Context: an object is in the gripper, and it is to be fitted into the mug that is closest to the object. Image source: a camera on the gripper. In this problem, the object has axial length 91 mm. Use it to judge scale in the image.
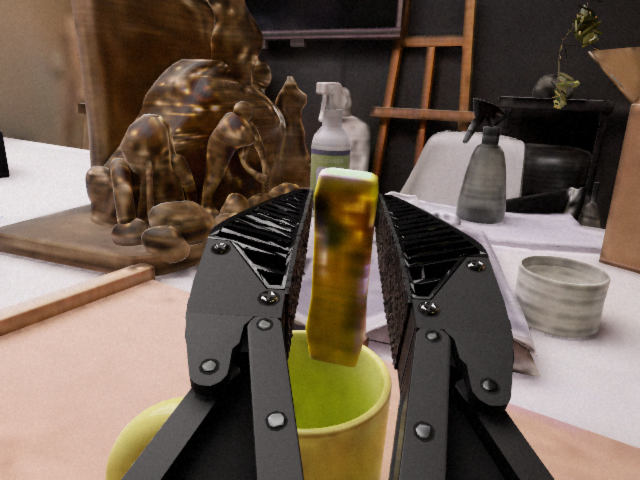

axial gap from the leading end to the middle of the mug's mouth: 3 mm
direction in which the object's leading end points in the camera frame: [-0.04, 0.86, 0.51]

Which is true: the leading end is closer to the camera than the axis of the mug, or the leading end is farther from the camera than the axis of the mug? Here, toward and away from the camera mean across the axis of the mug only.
farther

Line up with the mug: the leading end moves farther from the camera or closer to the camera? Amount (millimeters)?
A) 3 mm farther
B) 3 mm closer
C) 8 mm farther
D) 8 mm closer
D
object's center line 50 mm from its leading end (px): (340, 269)

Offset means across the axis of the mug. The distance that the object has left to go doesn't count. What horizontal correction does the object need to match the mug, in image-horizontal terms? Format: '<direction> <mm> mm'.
left 13 mm

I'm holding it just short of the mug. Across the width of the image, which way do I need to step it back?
To the left.
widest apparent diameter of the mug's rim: 163 px
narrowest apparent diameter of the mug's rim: 95 px
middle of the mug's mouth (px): (304, 371)

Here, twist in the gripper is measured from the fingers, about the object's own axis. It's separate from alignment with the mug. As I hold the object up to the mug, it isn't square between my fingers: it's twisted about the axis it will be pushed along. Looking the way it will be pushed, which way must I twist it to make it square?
Counterclockwise

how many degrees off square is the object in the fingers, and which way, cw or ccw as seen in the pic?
11° cw
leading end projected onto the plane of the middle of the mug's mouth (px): (333, 363)
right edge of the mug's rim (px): (384, 375)

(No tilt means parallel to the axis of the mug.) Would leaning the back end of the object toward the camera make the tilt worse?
Yes
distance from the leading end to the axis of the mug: 15 mm
